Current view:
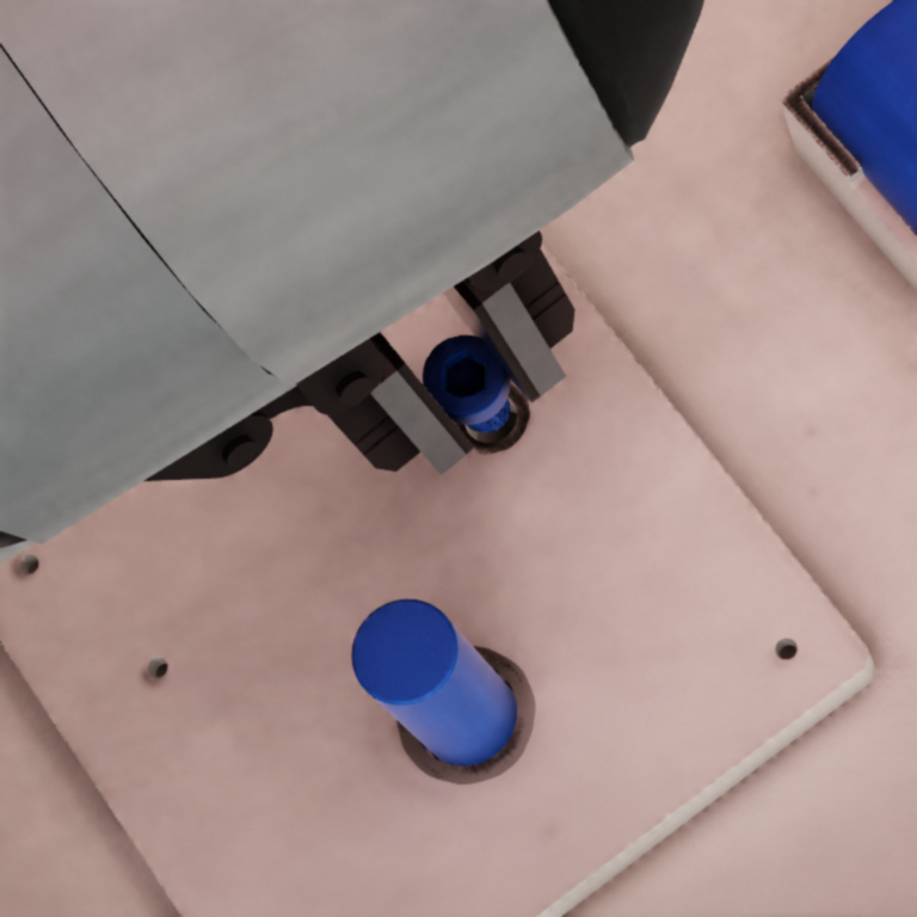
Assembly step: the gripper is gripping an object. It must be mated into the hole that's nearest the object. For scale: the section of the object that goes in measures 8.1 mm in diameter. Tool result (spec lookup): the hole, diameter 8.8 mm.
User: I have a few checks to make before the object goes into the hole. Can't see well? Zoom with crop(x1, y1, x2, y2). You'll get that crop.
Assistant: crop(410, 290, 580, 460)
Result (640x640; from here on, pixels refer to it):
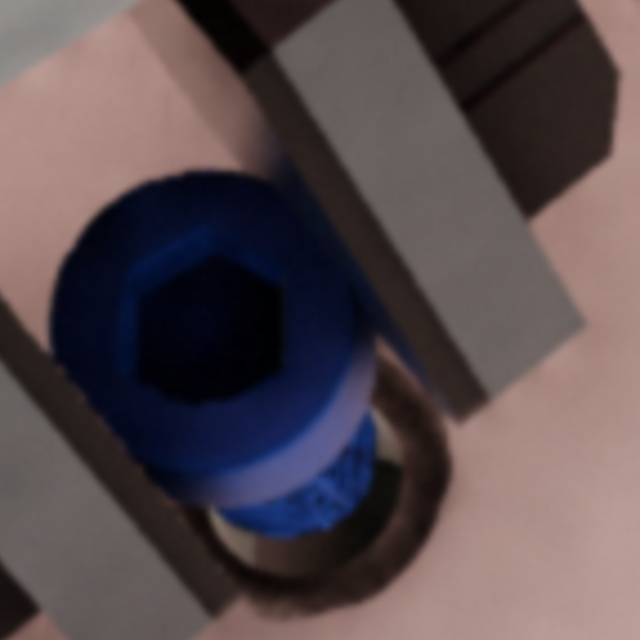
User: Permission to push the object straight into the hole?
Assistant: No. Tilt the object's top 5.5 deg to the left and 8.6 deg toward the top of the picture, pivoting on its leading end. Then slide it straight in.
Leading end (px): (283, 447)
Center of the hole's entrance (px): (303, 479)
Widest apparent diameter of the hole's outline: 203 px
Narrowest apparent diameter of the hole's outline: 189 px
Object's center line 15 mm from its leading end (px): (240, 381)
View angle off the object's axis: 12.6 deg
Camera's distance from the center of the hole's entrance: 49.3 cm
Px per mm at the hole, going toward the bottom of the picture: 21.9
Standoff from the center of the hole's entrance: 3.5 mm
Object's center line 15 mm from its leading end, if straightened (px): (205, 331)
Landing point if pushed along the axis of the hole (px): (300, 473)
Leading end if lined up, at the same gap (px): (286, 453)
